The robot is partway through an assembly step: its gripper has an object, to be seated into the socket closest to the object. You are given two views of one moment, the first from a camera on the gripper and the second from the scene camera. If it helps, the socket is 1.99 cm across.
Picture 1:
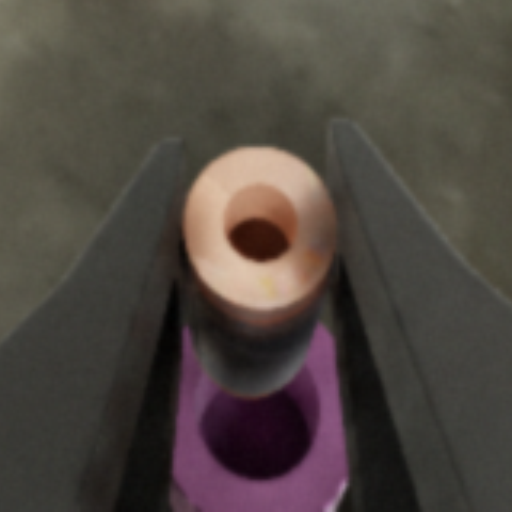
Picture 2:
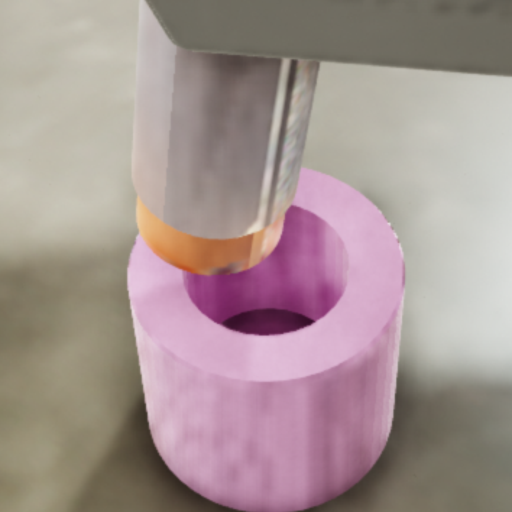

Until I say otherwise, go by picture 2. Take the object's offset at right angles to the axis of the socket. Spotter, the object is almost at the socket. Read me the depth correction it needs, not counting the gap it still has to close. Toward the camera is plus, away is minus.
-1.6 mm
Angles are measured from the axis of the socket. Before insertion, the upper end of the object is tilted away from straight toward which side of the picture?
Right
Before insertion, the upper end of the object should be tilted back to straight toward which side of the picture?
Left
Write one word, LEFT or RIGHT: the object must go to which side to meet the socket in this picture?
RIGHT
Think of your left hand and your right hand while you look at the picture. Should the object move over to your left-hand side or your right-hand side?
It should move over to the right-hand side.
